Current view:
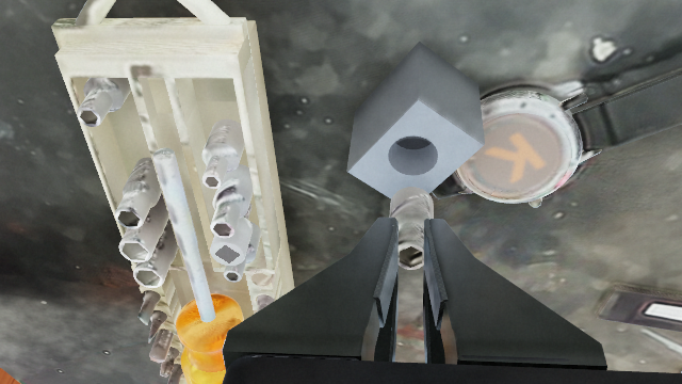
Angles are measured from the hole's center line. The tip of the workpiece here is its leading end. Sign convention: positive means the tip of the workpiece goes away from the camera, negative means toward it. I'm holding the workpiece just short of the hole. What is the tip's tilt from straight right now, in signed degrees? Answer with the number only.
10
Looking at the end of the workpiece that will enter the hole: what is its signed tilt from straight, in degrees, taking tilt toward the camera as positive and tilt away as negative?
-10°
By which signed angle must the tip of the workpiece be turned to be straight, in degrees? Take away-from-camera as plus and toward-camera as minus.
-10°
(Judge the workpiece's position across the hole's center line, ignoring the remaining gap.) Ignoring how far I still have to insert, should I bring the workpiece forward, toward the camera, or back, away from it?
I should bring it forward.
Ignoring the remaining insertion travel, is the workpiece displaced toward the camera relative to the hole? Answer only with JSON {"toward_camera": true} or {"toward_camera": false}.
{"toward_camera": false}
